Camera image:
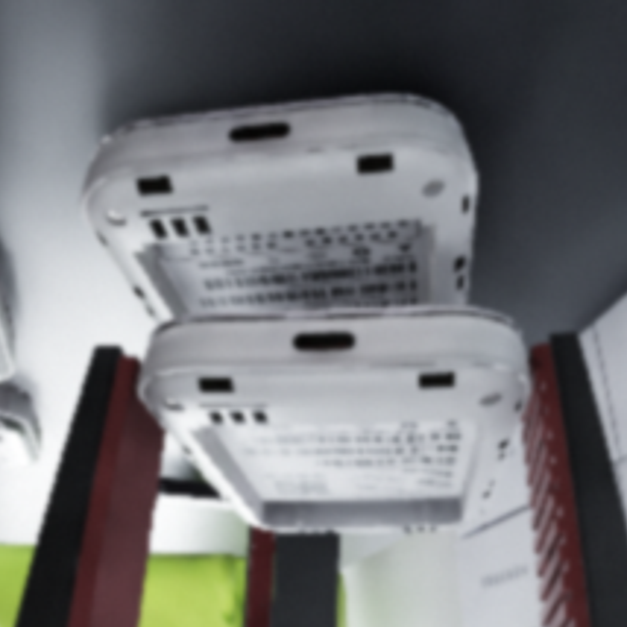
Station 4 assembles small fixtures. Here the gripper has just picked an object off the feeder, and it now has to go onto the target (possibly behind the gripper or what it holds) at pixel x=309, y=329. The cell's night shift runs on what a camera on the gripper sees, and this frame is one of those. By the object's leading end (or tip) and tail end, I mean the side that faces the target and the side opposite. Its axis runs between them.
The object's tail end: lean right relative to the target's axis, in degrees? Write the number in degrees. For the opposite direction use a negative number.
-3
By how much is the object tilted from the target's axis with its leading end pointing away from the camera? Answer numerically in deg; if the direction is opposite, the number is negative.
2
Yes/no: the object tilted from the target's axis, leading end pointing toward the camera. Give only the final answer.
no
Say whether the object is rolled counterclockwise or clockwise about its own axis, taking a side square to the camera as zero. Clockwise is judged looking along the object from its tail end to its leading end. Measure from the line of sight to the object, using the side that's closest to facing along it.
counterclockwise
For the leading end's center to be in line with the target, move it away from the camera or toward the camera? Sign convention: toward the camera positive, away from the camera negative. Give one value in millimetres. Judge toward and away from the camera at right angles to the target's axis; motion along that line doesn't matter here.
16.8
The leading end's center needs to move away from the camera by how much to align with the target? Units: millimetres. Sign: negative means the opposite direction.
-16.8
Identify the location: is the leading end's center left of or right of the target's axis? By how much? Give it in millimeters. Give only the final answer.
right, 7.4 mm
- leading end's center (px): (350, 419)
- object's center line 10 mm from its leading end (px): (350, 464)
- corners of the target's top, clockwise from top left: (74, 200), (464, 161), (447, 400), (225, 417)
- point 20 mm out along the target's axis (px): (313, 426)
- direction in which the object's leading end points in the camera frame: [0.00, -0.80, 0.60]
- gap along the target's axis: 13.6 mm
